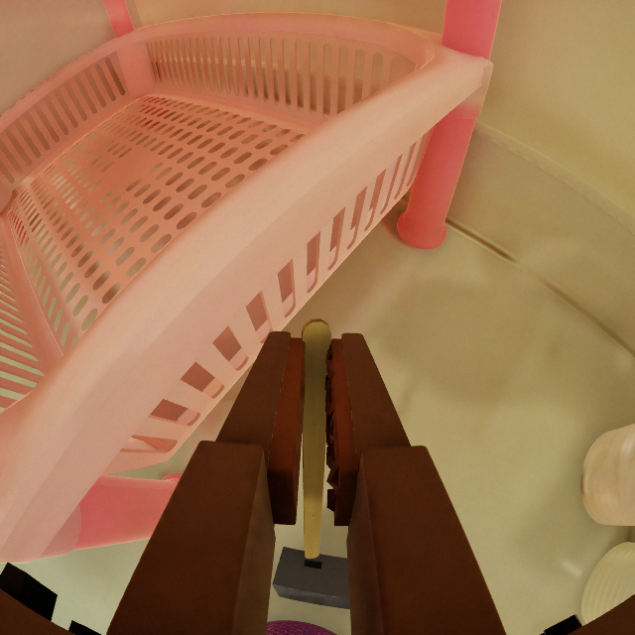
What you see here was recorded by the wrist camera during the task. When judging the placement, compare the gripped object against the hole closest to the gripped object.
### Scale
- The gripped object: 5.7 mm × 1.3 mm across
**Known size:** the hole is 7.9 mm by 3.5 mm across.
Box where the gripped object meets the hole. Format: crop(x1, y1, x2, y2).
crop(260, 510, 360, 610)
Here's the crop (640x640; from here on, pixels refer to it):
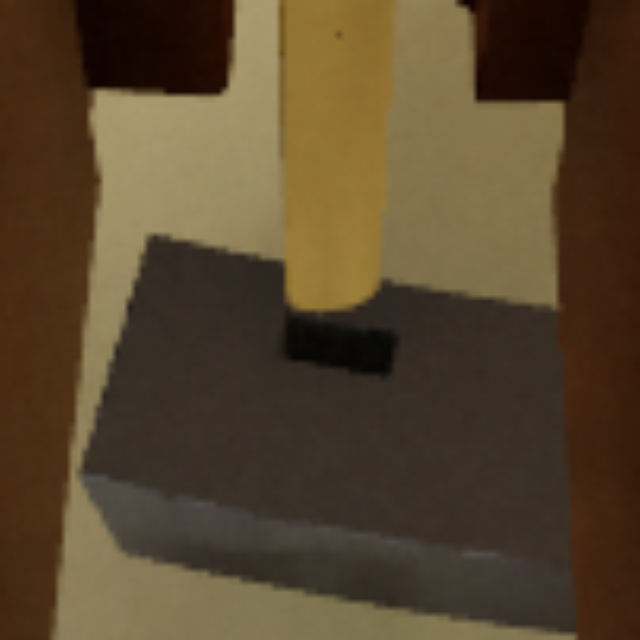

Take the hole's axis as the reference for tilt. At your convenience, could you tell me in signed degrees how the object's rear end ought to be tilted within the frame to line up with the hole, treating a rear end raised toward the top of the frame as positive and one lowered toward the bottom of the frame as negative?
-8°

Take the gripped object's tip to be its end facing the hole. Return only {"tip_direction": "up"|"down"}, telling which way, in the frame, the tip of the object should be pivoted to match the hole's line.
{"tip_direction": "up"}

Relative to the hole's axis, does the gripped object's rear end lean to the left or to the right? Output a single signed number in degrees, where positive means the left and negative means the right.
0

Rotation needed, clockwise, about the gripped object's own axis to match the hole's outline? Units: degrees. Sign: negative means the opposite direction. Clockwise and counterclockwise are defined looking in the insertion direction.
21

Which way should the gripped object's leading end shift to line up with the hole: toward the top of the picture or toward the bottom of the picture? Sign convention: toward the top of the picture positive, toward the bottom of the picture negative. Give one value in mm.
0

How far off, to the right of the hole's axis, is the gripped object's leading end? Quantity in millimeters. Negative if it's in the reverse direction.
-1

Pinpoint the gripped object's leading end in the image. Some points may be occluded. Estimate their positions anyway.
(331, 301)

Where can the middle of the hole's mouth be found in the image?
(337, 345)

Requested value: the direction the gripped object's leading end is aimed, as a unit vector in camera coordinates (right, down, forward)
[-0.02, 0.91, 0.42]

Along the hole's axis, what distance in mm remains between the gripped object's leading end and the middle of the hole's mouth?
Unclear from nearly end-on: roughly 9 to 26 mm. A side view would help.

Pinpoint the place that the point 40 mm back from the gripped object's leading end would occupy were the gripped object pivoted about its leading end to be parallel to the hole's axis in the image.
(340, 100)

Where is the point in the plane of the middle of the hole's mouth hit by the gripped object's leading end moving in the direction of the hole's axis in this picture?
(329, 343)
